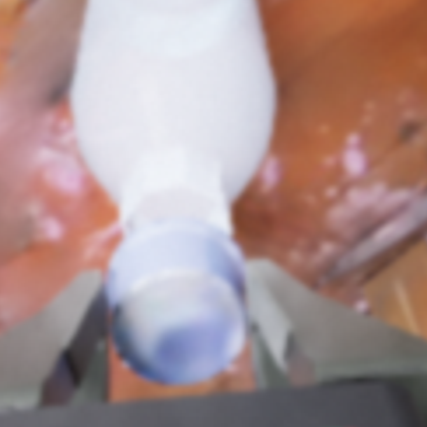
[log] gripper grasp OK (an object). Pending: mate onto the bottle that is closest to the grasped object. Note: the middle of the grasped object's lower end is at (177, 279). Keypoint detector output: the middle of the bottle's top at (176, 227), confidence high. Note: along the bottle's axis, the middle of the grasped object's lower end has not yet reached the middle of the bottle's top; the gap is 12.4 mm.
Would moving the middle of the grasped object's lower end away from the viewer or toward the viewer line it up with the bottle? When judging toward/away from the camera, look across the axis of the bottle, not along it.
toward

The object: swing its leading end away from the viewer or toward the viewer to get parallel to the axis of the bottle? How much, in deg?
toward, 6.1 deg

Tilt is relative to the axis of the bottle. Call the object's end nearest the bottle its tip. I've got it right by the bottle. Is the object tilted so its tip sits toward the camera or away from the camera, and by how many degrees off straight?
Tip away from the camera, 6.1°

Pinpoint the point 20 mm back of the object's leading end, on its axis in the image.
(180, 330)

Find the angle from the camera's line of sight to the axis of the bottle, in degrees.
36.1 deg

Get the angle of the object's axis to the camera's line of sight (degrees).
32.9 deg

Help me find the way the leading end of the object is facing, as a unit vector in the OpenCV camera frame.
[-0.08, -0.34, 0.94]

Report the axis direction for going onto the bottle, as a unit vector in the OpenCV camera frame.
[-0.06, -0.44, 0.90]

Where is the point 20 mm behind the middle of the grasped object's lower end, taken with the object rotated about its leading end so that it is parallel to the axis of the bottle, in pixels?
(178, 338)

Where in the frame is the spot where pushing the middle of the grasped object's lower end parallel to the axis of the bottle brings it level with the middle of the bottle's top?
(177, 246)

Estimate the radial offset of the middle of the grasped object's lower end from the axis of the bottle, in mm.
5.7 mm
